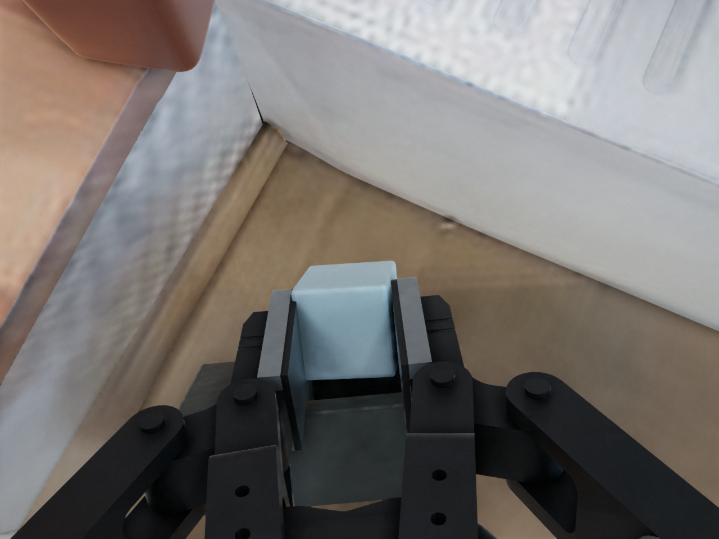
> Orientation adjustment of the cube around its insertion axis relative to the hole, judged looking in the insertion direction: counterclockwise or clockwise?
counterclockwise

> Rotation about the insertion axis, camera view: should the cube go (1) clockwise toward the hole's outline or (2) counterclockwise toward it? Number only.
2

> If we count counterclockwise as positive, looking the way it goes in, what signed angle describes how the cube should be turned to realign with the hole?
8°

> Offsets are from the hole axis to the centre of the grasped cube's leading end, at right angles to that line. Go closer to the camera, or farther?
Farther.

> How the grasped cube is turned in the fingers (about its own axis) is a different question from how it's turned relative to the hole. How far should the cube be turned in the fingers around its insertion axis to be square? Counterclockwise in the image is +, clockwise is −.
7°
